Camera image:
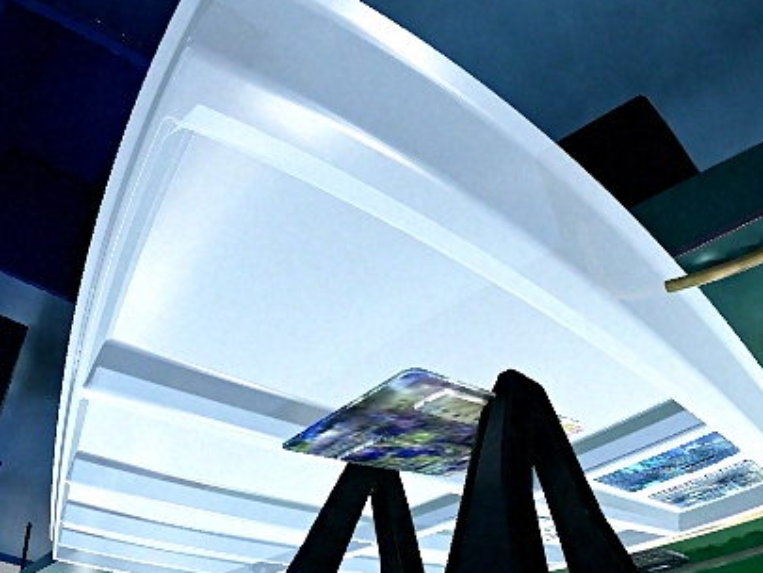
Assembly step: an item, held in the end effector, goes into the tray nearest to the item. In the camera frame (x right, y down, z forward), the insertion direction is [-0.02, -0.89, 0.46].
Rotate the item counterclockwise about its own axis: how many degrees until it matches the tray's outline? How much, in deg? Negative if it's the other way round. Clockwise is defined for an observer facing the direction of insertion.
1

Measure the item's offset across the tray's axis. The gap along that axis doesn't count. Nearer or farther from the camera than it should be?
farther

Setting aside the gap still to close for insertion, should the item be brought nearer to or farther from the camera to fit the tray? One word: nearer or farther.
nearer

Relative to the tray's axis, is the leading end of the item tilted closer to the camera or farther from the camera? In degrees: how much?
Closer, 5°

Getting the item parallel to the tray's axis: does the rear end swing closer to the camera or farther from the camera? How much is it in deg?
Closer, 5°

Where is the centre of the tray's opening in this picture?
(436, 408)

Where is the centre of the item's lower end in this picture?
(436, 436)

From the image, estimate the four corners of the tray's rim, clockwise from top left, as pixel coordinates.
(167, 121), (709, 425), (518, 500), (81, 386)

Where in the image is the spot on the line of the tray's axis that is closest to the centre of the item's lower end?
(437, 423)

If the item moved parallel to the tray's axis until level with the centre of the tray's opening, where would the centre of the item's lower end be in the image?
(435, 421)

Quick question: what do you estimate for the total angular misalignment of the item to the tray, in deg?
5°
